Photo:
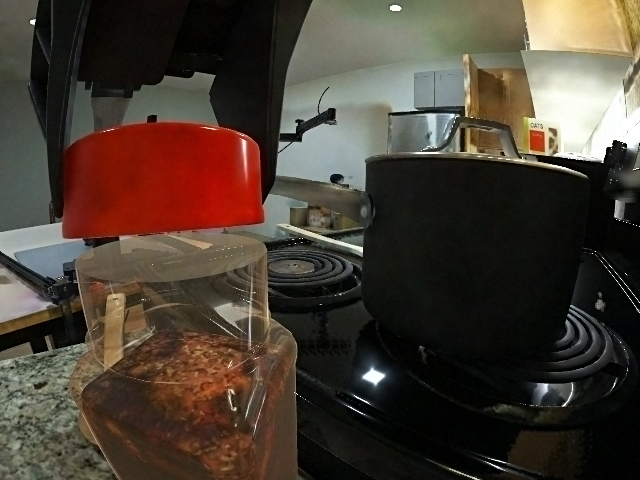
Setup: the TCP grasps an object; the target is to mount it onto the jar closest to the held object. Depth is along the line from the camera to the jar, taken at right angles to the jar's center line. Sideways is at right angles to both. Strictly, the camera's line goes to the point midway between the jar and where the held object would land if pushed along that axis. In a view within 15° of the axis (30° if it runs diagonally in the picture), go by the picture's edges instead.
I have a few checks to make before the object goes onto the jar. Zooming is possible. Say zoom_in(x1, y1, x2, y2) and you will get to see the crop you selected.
zoom_in(40, 20, 370, 350)
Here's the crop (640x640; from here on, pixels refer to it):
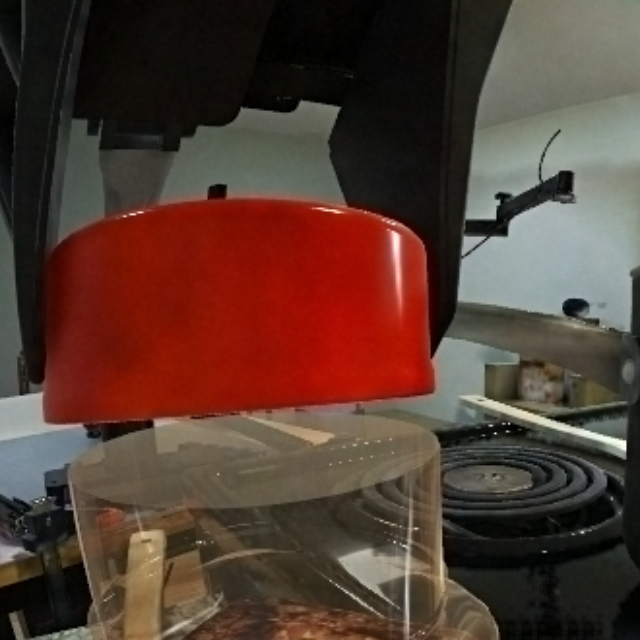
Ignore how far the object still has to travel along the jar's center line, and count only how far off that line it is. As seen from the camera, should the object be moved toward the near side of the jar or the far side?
near
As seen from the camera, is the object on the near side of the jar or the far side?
far
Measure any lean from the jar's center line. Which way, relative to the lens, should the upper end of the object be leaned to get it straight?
Toward the lens
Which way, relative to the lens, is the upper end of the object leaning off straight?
Away from the lens
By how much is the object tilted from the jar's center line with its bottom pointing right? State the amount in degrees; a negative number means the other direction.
1.4
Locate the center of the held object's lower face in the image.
(240, 406)
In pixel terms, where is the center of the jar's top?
(252, 443)
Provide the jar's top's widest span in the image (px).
376 px
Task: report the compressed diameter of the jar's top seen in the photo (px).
92 px
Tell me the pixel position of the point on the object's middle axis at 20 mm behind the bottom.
(235, 266)
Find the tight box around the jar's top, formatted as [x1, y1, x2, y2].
[65, 410, 440, 505]
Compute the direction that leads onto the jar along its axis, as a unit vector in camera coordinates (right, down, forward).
[-0.04, 0.98, 0.19]
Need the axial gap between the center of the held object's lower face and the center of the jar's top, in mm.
4.0 mm
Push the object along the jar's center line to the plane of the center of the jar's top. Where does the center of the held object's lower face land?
(241, 434)
